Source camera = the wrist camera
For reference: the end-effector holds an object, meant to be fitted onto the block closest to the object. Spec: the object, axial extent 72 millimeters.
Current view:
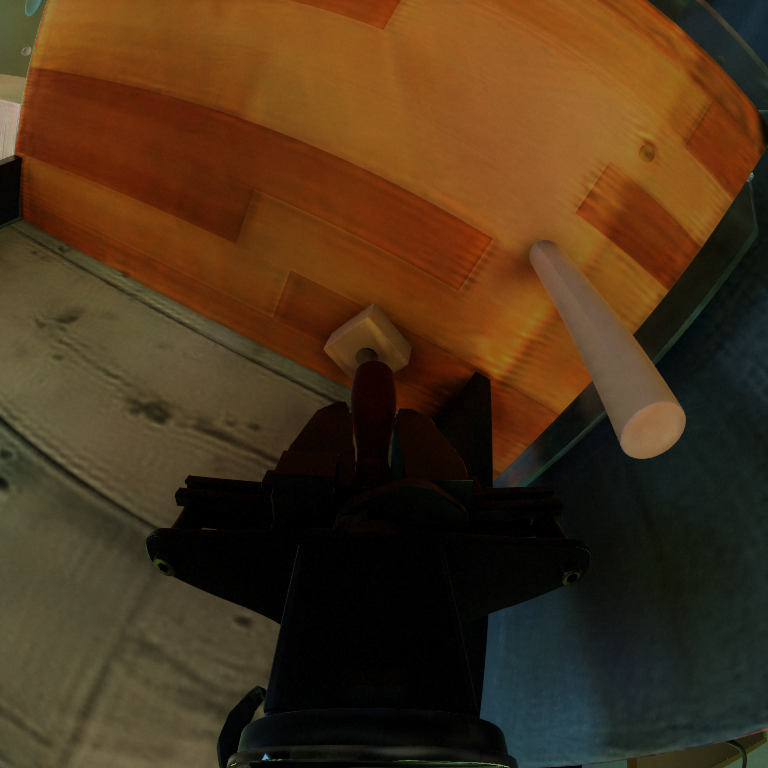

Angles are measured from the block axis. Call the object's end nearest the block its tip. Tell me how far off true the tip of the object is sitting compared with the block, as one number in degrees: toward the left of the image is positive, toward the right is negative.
9°

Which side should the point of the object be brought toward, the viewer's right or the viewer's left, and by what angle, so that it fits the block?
The viewer's right, 9°

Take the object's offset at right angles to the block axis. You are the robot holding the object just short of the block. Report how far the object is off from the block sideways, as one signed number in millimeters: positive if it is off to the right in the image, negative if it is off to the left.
+6.7 mm

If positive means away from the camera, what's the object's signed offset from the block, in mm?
-2.3 mm
